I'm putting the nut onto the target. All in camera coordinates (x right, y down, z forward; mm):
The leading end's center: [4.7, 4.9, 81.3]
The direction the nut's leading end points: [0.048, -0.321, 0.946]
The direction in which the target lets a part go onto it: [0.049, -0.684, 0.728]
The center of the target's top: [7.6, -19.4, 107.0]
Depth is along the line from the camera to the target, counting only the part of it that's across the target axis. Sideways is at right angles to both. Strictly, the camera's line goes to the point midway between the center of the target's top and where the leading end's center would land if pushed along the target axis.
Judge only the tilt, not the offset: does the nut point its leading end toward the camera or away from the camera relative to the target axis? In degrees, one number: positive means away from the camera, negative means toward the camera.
24
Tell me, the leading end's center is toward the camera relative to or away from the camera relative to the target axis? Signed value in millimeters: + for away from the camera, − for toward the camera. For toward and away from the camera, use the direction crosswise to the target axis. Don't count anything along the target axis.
0.0
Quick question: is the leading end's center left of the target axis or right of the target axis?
left
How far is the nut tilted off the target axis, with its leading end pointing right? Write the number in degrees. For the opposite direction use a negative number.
-1
